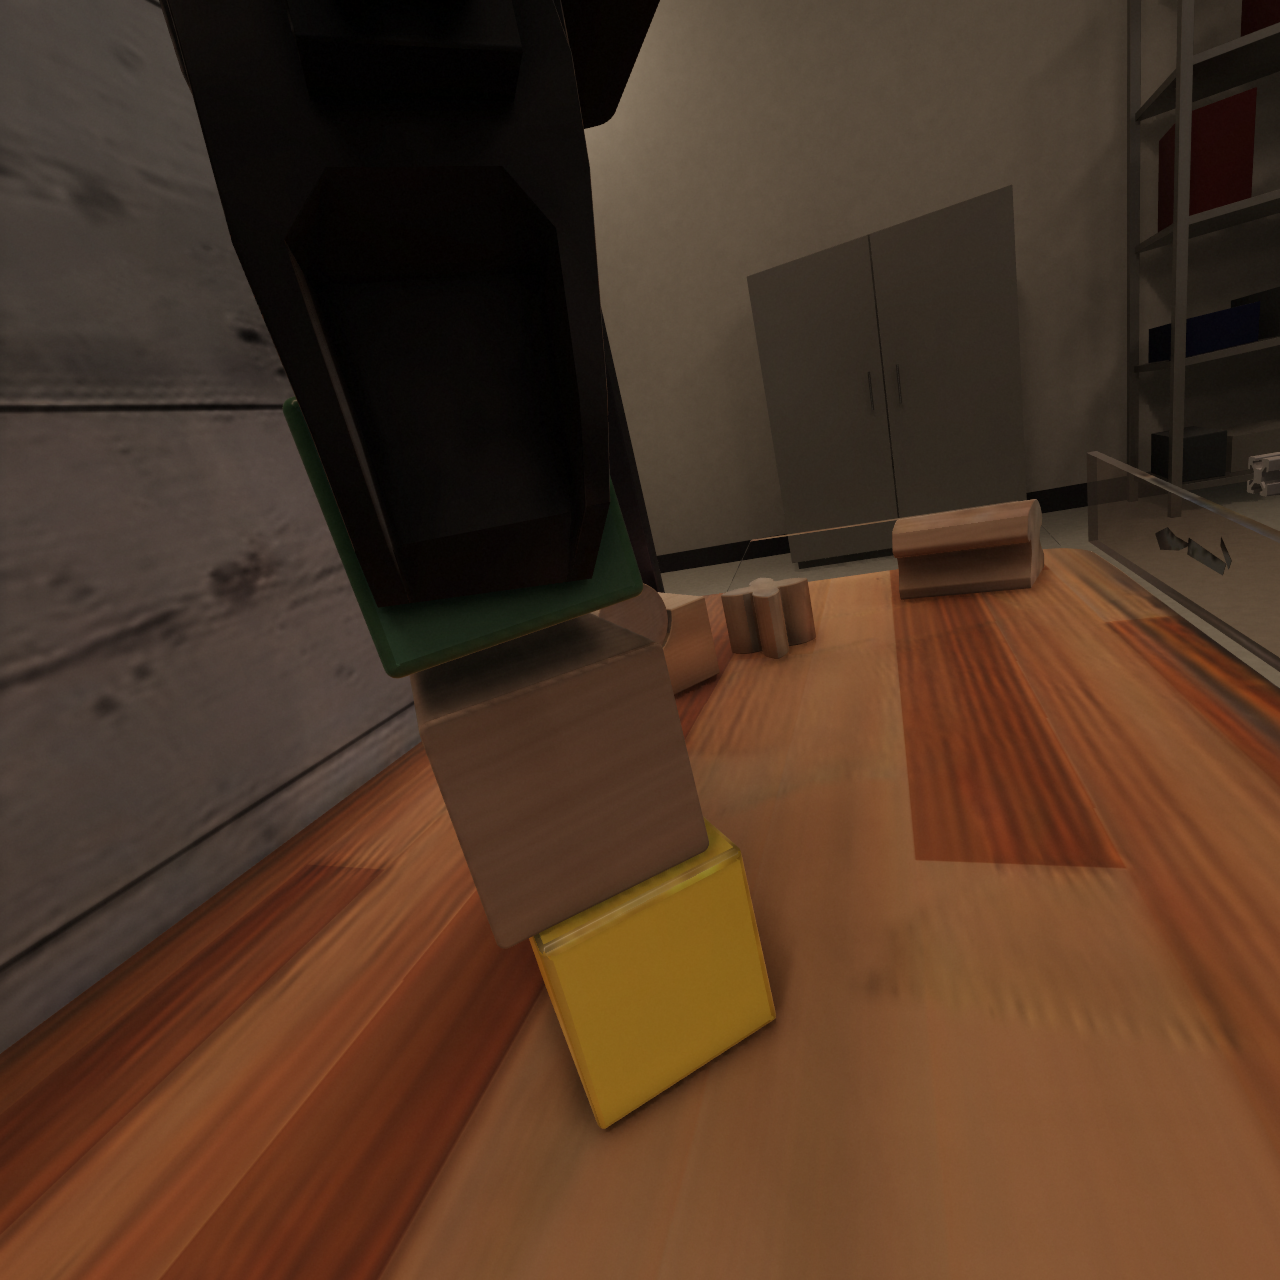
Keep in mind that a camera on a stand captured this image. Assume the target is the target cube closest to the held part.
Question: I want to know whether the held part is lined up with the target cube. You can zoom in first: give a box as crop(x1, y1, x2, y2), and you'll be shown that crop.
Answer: crop(250, 440, 820, 1010)
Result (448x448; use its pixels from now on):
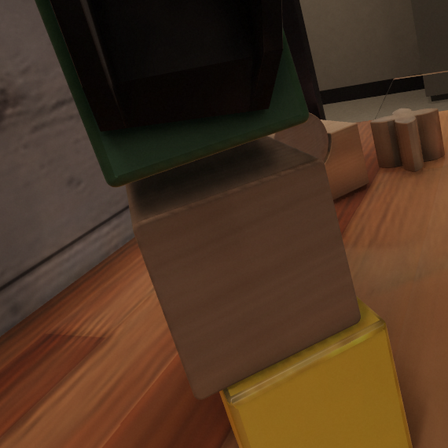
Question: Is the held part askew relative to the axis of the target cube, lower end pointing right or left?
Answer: right
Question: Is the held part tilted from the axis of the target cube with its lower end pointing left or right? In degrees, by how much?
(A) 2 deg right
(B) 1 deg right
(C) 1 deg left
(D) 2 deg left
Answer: A
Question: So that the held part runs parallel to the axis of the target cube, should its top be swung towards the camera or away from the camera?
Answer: towards
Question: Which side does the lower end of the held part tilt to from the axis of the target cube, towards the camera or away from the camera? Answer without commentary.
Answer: towards
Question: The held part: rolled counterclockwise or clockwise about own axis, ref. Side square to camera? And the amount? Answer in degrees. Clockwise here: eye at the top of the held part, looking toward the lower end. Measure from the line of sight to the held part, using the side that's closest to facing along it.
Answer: 5 deg counterclockwise
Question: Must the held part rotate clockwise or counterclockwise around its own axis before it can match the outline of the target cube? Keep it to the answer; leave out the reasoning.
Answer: counterclockwise
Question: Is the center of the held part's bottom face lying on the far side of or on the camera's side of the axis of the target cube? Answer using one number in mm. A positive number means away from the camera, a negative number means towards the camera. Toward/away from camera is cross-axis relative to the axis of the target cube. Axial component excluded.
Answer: -2.0
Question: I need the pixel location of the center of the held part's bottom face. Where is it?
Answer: (205, 148)
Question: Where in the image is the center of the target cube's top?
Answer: (212, 168)
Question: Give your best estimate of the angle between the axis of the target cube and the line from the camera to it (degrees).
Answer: 76
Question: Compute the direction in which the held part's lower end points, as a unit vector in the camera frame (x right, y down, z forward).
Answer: [0.29, 0.94, 0.17]
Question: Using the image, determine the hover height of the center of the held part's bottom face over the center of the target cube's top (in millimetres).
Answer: 4.0
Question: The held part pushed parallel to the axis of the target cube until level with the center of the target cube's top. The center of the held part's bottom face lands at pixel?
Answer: (212, 171)
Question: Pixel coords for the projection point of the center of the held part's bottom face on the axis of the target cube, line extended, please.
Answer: (205, 145)
